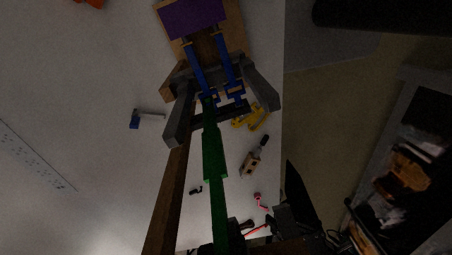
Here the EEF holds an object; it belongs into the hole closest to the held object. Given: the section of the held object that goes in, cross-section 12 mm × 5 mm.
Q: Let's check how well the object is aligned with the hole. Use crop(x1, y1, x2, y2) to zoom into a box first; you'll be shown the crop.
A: crop(170, 50, 270, 150)
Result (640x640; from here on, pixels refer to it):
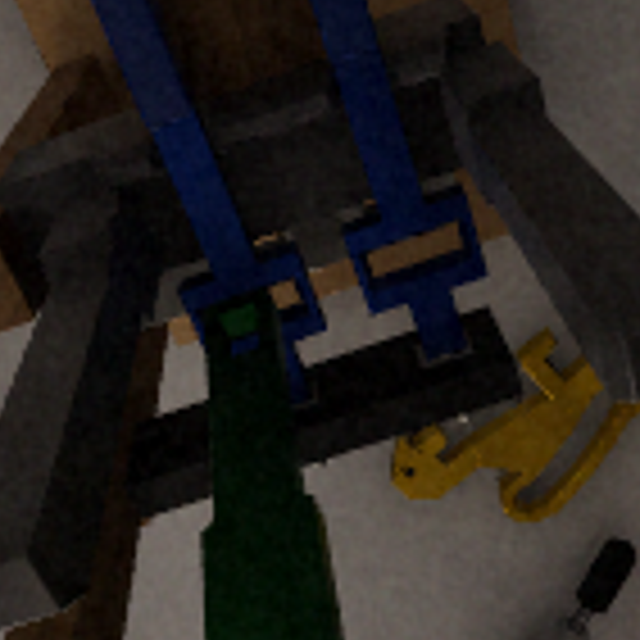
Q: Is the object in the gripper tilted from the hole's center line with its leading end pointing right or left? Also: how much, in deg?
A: 3° left
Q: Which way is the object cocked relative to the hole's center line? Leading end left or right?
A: Left
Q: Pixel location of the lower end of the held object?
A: (239, 298)
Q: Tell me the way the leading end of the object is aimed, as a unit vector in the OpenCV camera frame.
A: [-0.14, -0.66, 0.74]
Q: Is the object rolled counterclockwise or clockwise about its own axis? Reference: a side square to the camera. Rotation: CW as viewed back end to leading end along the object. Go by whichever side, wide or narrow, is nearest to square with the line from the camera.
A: Counterclockwise
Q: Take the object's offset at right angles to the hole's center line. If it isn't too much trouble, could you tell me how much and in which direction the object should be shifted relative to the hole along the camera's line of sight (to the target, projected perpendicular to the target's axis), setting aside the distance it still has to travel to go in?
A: 3.2 mm away from the camera
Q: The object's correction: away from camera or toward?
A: Away from the camera.
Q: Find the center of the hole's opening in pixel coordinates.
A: (253, 312)
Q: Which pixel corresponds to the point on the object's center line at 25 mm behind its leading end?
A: (248, 383)
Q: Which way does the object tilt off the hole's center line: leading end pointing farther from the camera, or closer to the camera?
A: Closer
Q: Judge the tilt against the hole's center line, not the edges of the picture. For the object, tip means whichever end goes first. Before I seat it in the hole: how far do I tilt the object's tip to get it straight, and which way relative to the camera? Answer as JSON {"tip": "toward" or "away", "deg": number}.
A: {"tip": "away", "deg": 9}
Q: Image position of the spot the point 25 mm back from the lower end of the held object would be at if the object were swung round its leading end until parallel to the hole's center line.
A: (239, 362)
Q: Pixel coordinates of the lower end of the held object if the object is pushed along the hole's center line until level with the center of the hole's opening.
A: (239, 295)
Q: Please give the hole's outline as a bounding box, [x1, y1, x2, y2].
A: [198, 278, 308, 346]
